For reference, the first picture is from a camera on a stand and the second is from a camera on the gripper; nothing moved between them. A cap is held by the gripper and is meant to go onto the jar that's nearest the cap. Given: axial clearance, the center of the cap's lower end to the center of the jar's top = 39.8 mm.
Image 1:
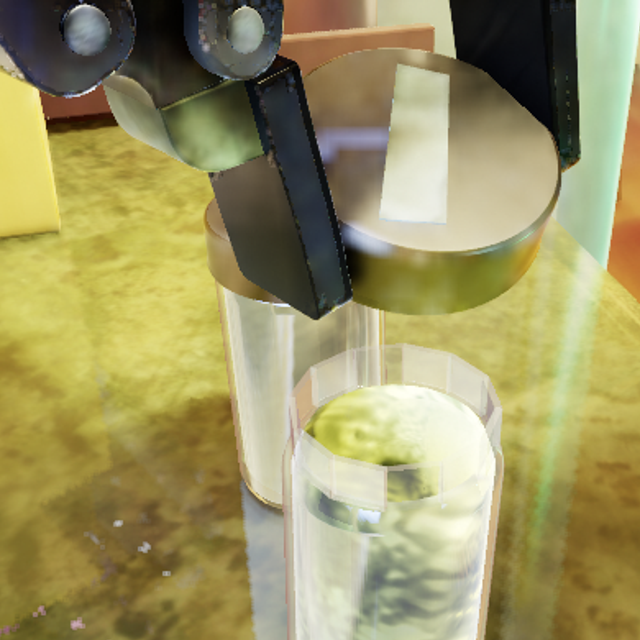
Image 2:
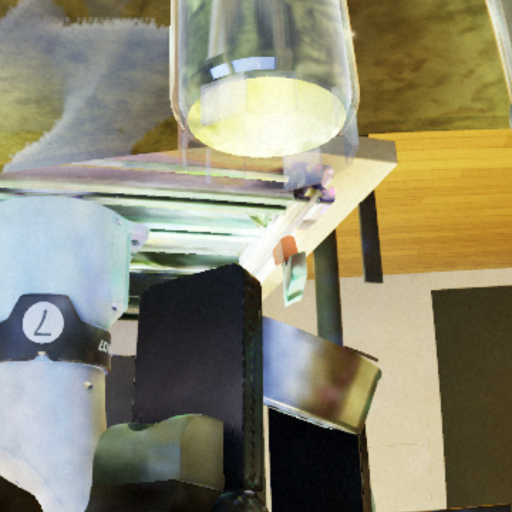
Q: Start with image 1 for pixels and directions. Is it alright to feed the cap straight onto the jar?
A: No. Swing the cap's rear end 9° left and 21° farther from the camera, pivoting on its leading end. Move the cap 1.7 mm left and 0.5 mm closer to the camera. Then slide it straight on.
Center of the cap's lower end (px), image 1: (406, 203)
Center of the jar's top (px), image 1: (394, 402)
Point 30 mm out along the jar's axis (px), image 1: (395, 258)
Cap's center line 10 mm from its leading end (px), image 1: (417, 159)
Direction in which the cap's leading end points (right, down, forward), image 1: [-0.20, 0.54, 0.82]
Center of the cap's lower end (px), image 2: (275, 337)
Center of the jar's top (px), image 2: (268, 155)
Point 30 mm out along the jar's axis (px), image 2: (273, 287)
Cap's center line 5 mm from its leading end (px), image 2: (266, 360)
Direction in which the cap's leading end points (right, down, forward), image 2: [0.34, -0.93, 0.15]
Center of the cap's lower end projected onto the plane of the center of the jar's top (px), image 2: (268, 159)
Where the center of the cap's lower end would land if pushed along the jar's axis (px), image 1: (404, 400)
